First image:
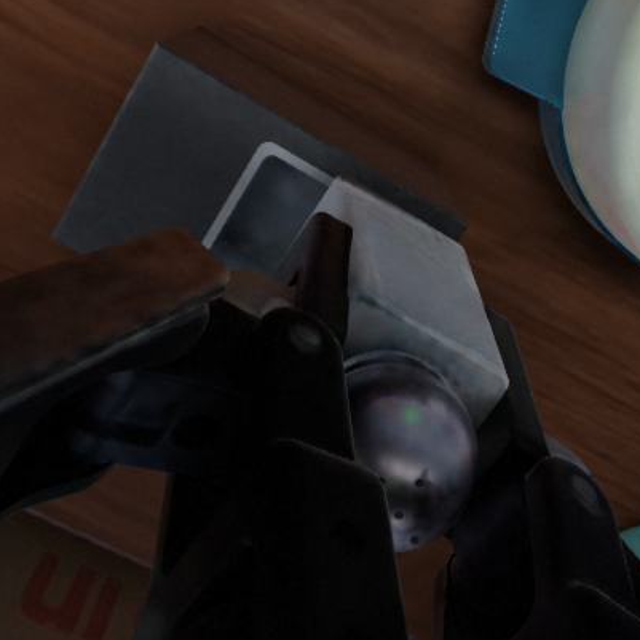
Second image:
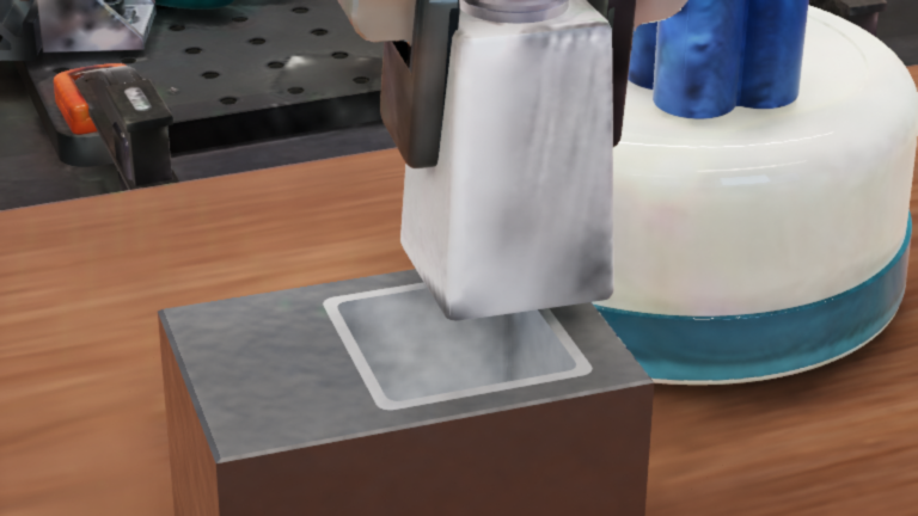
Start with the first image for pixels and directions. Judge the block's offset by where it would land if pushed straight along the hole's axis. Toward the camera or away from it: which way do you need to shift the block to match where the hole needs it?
Away

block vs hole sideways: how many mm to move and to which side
15.7 mm, left

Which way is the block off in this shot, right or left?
It's off to the right.

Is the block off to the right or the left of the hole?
It's off to the right.
